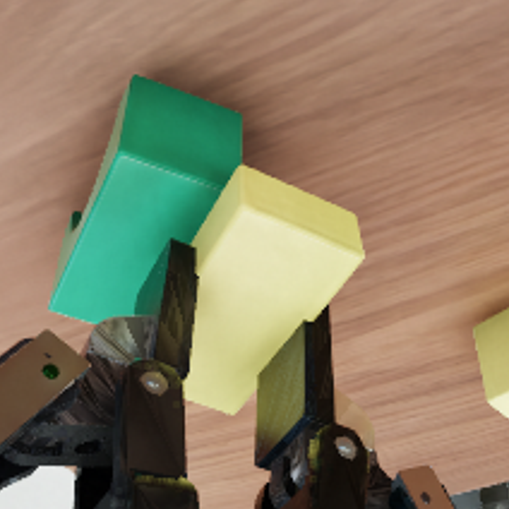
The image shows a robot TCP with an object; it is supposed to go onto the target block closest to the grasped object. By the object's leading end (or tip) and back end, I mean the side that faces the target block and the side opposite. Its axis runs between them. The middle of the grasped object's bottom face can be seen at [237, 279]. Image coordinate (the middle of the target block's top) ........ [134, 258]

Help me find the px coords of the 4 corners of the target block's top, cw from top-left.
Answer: [118, 150], [244, 195], [147, 341], [44, 310]

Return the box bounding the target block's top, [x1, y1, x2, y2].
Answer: [44, 150, 244, 341]

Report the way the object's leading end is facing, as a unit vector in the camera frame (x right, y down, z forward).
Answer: [0.09, -0.67, 0.74]

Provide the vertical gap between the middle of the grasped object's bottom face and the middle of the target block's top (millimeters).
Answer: 5.4

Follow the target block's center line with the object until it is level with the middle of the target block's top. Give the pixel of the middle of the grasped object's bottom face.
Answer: [237, 262]

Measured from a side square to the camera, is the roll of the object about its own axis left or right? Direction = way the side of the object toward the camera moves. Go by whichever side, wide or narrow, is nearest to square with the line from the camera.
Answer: right

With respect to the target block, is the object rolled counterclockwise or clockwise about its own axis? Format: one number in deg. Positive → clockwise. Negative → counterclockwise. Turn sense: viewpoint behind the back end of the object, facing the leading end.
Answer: 1

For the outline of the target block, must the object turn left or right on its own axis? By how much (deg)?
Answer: 1° left

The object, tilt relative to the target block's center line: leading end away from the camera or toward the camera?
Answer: away

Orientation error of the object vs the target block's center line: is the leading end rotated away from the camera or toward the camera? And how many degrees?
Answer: 6° away

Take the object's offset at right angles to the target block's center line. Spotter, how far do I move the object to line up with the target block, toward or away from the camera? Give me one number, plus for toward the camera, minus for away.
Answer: -1.5 mm

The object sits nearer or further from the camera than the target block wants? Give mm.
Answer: Nearer, 1.5 mm.
